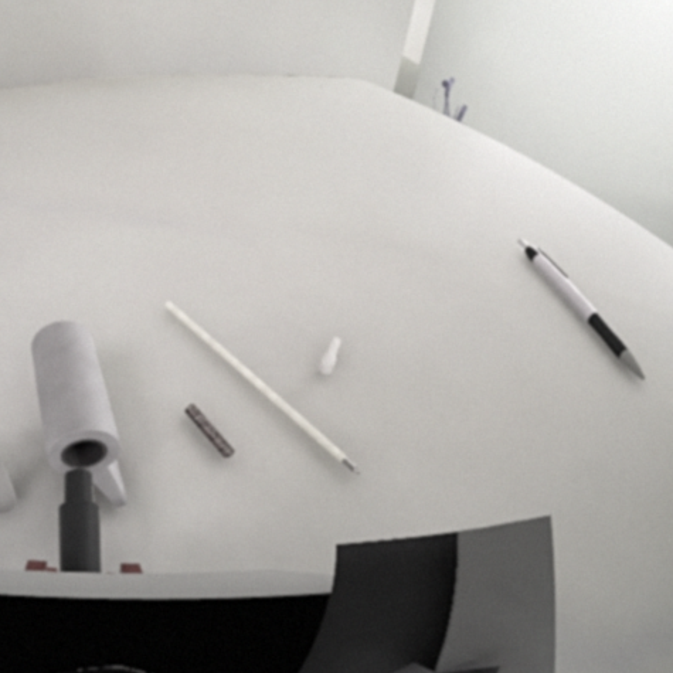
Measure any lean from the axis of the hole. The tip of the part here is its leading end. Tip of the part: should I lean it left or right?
Left.
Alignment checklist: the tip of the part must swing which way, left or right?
left
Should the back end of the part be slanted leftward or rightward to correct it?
It should be slanted rightward.
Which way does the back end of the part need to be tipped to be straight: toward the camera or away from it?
The back end needs to be tipped toward the camera.
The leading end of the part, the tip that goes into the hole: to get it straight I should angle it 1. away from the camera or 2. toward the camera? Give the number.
1
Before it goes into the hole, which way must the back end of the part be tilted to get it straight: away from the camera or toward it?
The back end must be tilted 4° toward the camera.
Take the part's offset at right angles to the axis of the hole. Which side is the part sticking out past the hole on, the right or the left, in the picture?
left
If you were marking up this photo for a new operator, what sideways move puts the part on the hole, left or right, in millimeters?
Right, 2.6 mm
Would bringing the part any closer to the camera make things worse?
Yes
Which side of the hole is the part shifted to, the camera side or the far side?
The camera side, 5.4 mm.
